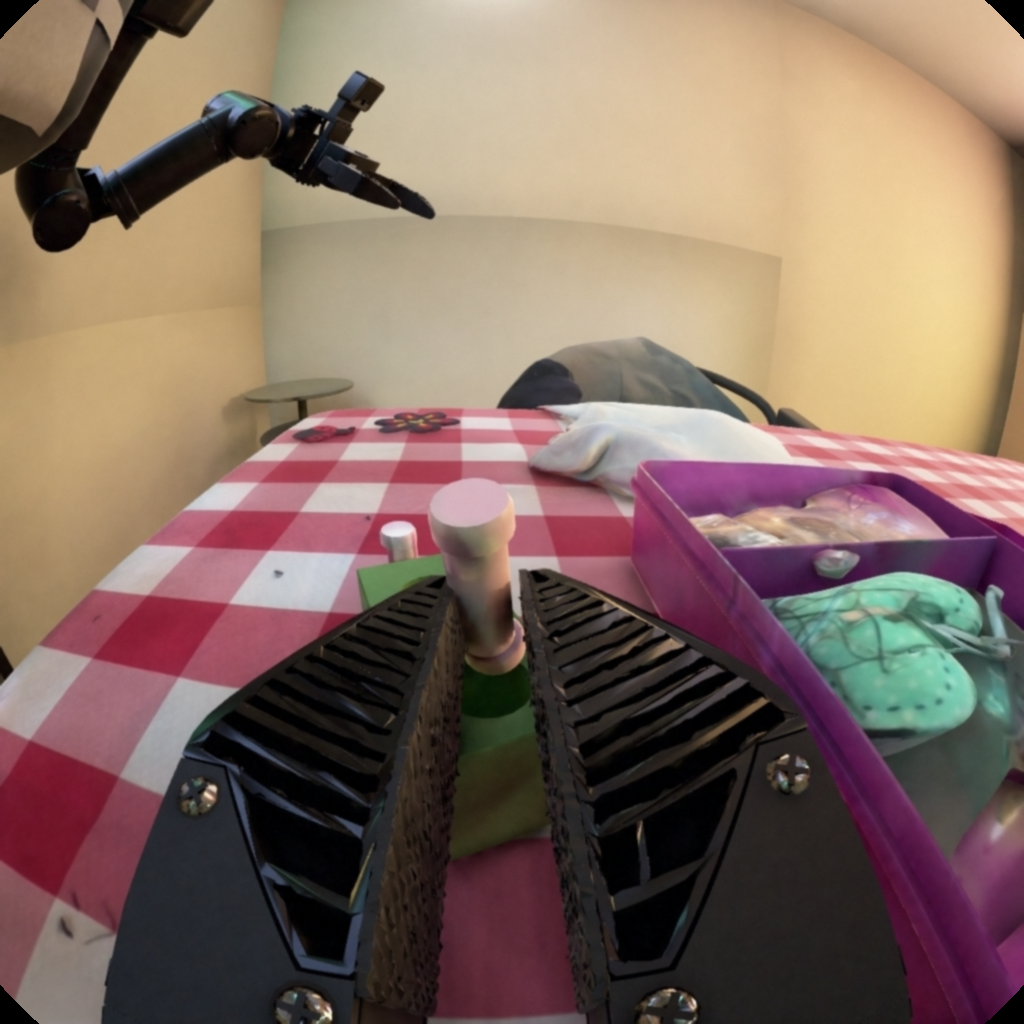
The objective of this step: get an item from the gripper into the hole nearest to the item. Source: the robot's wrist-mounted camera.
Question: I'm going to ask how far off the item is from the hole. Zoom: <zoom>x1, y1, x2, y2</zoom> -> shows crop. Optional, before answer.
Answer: <zoom>240, 420, 670, 850</zoom>
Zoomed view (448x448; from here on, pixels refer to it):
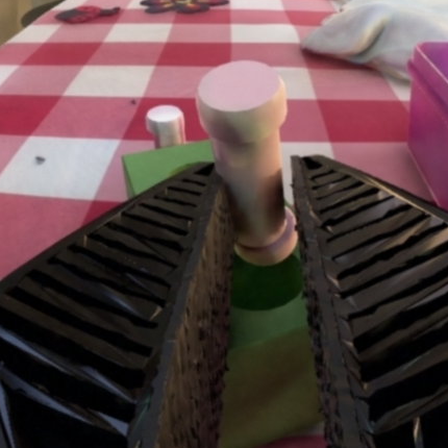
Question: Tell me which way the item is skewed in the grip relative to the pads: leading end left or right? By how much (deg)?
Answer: 0 degrees
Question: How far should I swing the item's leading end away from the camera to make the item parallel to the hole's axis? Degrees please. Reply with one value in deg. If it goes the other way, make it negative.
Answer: -15
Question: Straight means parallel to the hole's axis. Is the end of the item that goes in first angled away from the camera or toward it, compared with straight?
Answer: away
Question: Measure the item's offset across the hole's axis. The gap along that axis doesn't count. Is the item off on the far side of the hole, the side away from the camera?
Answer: Yes
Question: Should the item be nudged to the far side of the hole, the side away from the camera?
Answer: No
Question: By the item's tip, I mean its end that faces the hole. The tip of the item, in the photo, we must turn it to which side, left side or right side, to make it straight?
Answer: left
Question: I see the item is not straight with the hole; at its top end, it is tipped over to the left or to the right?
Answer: It is tipped to the left.
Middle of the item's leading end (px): (265, 241)
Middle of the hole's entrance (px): (257, 274)
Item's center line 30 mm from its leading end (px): (248, 131)
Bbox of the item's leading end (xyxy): [233, 216, 297, 269]
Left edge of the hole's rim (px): (208, 273)
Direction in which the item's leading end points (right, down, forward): [0.06, 0.76, 0.64]
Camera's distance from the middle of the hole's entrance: 9.5 cm
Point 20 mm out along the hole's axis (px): (258, 188)
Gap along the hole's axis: 2.0 mm
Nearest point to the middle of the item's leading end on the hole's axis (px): (257, 267)
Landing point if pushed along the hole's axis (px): (265, 249)
